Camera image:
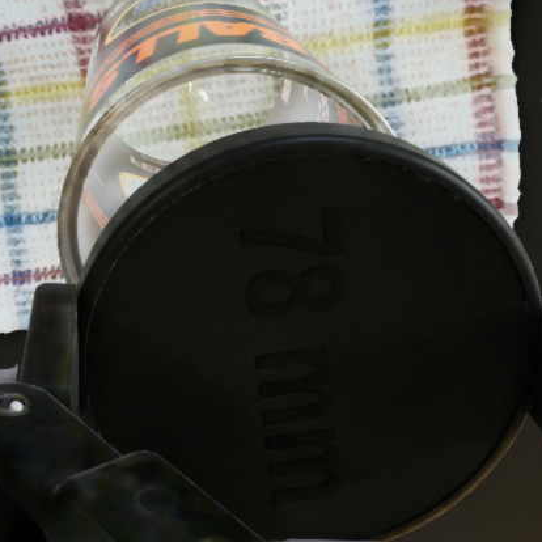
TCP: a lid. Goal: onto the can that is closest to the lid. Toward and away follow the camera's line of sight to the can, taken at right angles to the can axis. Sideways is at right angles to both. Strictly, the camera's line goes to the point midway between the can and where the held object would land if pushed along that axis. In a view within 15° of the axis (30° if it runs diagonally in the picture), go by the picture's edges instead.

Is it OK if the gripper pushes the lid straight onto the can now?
Not yet. Shift the lid 4 mm left and 8 mm to the near side. Then slide it straight on.
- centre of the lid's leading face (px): [295, 339]
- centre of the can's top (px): [237, 235]
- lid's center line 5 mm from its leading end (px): [300, 353]
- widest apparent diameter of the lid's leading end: 457 px
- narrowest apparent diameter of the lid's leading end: 400 px
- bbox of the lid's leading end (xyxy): [71, 122, 524, 526]
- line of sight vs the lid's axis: 29.7°
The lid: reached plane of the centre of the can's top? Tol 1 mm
no
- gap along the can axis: 33 mm
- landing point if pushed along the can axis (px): [266, 263]
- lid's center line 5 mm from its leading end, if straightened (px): [300, 353]
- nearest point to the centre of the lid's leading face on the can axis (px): [260, 307]
